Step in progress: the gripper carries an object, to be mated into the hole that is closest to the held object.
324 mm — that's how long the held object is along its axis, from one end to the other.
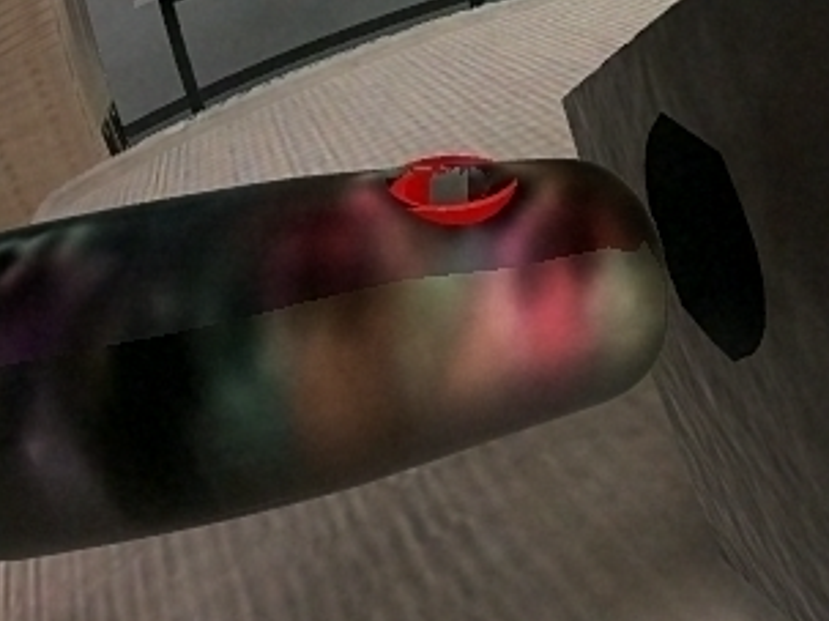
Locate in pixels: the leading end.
(640, 261)
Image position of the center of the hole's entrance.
(697, 241)
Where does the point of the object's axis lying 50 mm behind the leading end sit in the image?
(192, 377)
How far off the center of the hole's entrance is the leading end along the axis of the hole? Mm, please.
7.4 mm
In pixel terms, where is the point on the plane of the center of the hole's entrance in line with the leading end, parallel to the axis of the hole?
(697, 240)
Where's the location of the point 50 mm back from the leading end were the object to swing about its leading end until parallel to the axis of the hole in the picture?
(229, 428)
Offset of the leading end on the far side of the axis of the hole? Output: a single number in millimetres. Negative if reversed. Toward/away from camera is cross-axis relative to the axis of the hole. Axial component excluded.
-0.2
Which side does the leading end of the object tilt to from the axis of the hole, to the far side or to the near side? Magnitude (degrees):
far side, 8.5°
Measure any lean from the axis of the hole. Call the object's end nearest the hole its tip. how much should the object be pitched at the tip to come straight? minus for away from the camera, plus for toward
+8.5°
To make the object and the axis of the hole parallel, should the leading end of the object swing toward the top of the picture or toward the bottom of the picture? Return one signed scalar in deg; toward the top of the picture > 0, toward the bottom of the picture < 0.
6.6
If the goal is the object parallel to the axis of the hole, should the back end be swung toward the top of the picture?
no
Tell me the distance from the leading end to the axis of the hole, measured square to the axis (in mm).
0.2 mm
